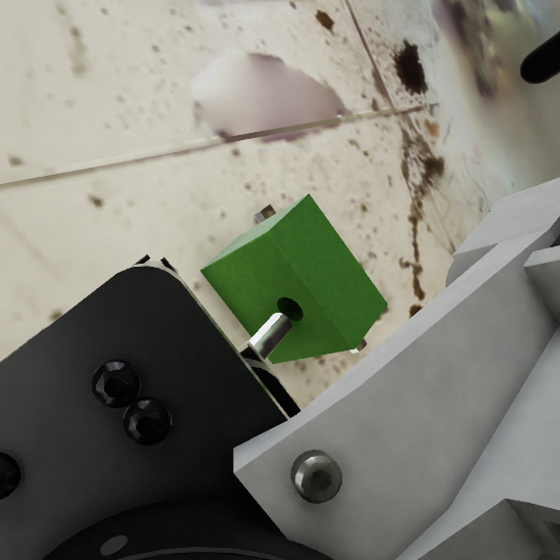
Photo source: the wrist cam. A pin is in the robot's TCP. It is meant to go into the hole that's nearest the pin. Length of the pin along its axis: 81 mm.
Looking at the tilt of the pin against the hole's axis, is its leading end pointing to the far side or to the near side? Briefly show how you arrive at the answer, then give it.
Leading end at [282, 322]
10 mm back along its center line: [268, 337]
If it were straight, that would be at [268, 337]
The difference has a component of 1.0 px to the near side
At about 1.41 px/mm, that's 1.0 / 1.41 = 0.7 mm
Its back end leans asin(0.7 / 10) = 4° that way, so its leading end points to the far side
Answer: Far side
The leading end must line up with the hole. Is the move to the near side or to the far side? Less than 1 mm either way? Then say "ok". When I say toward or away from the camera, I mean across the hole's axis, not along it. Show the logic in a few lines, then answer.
Leading end at [282, 322], hole at [289, 309]
Gap along the axis ≈ 1.5 mm
Pushed straight in, it lands at [284, 319]
Its miss has a component of 11.6 px to the far side
Scale that way ≈ 1.52 px/mm
Offset = 11.6 / 1.52 = 7.6 mm
Answer: Near side
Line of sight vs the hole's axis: 53°
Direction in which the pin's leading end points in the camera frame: [0.60, -0.56, 0.57]
